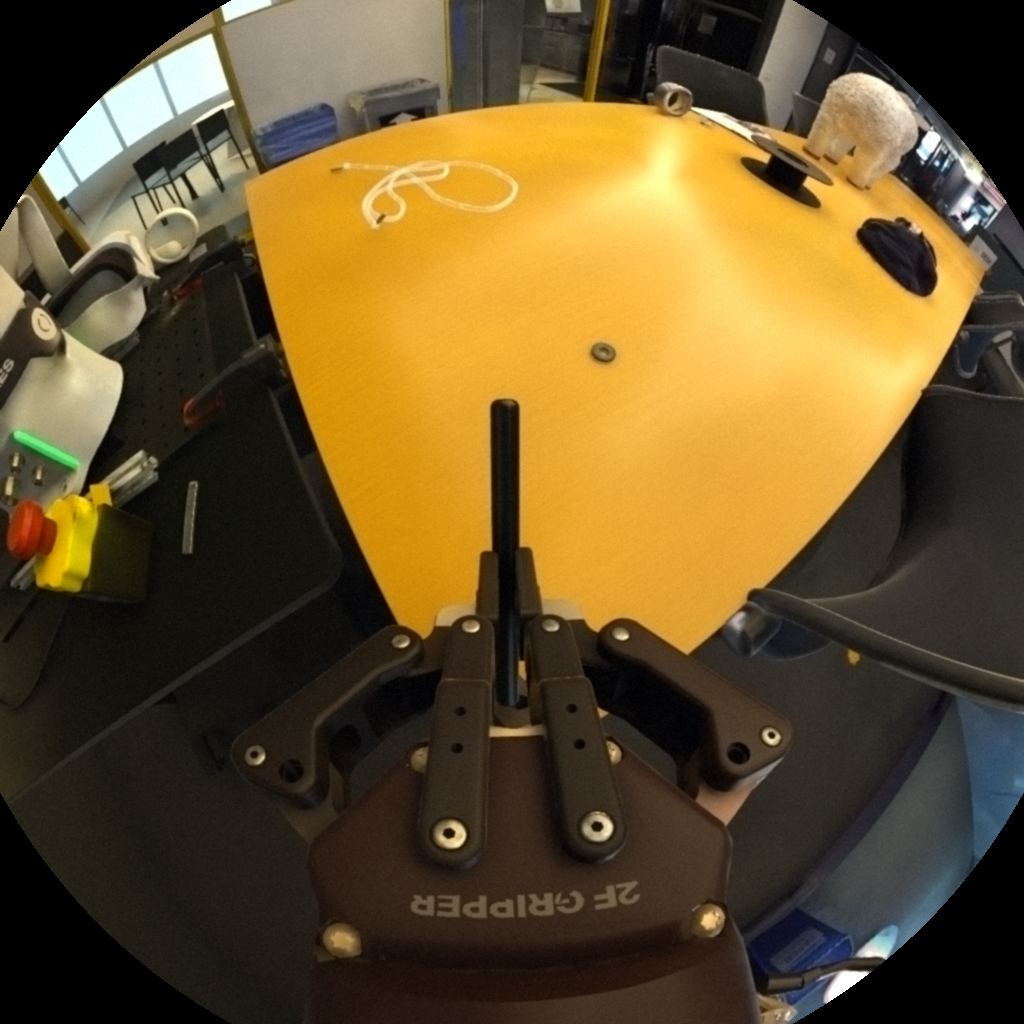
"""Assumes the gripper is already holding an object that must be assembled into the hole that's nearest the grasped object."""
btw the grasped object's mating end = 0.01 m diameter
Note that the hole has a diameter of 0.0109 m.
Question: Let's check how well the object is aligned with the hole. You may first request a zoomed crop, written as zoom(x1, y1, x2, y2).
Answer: zoom(400, 620, 530, 750)
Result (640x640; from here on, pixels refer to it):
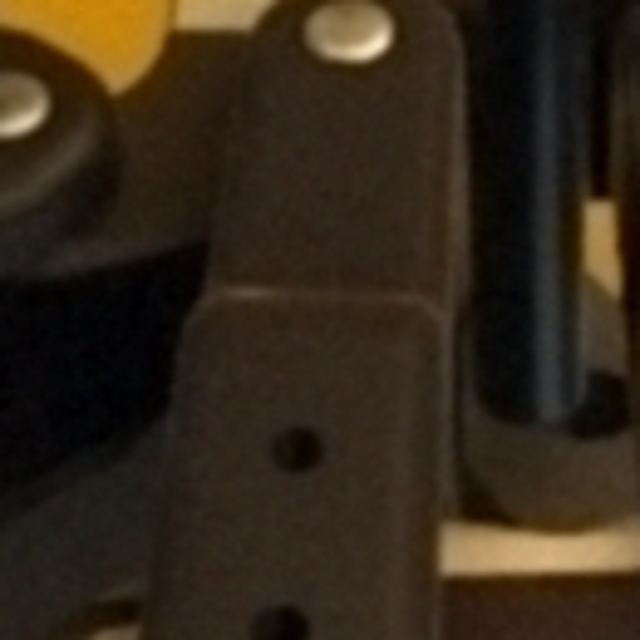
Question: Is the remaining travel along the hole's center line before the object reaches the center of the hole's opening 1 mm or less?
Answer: No
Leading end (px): x=527, y=405
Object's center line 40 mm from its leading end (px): x=523, y=18
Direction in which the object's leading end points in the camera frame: [0.00, 0.97, 0.23]
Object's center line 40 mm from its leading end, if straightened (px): x=525, y=17
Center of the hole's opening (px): x=585, y=404
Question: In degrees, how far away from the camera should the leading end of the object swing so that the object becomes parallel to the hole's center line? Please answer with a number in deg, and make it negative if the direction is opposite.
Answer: -0.3
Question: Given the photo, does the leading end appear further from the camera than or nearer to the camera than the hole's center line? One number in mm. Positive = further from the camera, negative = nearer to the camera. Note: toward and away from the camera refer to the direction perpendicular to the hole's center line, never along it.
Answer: -8.1
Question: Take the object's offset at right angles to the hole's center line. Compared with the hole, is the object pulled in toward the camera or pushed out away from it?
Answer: Pulled in
